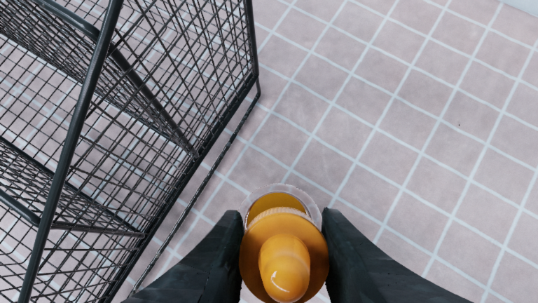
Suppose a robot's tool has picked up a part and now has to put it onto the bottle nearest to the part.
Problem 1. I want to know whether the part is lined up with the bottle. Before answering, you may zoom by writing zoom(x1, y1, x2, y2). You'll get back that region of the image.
zoom(190, 93, 400, 303)
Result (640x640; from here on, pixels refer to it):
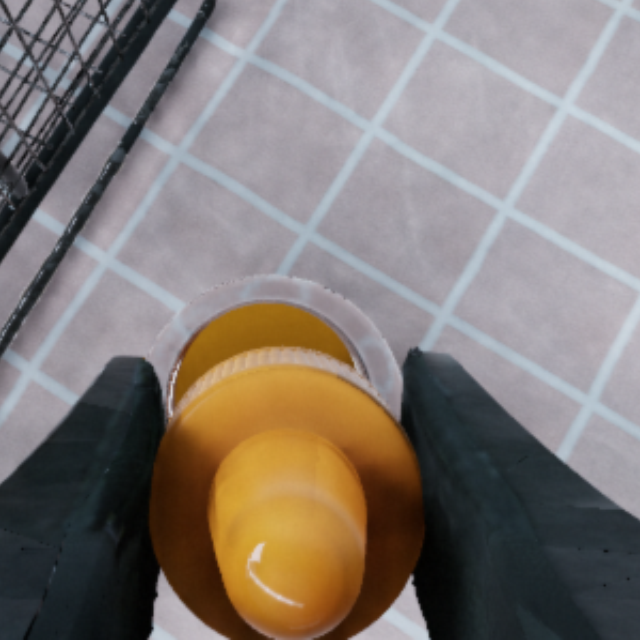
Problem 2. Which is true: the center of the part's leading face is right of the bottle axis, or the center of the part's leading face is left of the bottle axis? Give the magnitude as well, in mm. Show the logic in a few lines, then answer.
Lower end at [283, 474], bottle at [267, 396]
Gap along the axis ≈ 7.2 mm
Pushed straight on, it lands at [282, 472]
Its miss has a component of 14.6 px right
Scale that way ≈ 7.41 px/mm
Offset = 14.6 / 7.41 = 2.0 mm
Answer: 2.0 mm right
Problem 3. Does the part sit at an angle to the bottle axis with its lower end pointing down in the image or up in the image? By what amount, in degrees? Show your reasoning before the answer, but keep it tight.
Lower end at [283, 474]
30 mm back along its center line: [287, 532]
If it were straight, that would be at [284, 484]
The difference has a component of 48.7 px down in the image
At about 11.15 px/mm, that's 48.7 / 11.15 = 4.4 mm
Its back end leans asin(4.4 / 30) = 8° that way, so its lower end points up in the image
Answer: 8° up
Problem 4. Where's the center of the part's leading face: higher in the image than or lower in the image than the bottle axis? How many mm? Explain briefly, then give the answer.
Lower end at [283, 474], bottle at [267, 396]
Gap along the axis ≈ 7.2 mm
Pushed straight on, it lands at [282, 472]
Its miss has a component of 75.9 px down in the image
Scale that way ≈ 7.7 px/mm
Offset = 75.9 / 7.7 = 9.9 mm
Answer: 9.9 mm lower
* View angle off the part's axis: 10°
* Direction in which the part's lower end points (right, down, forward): [0.03, 0.13, 0.99]
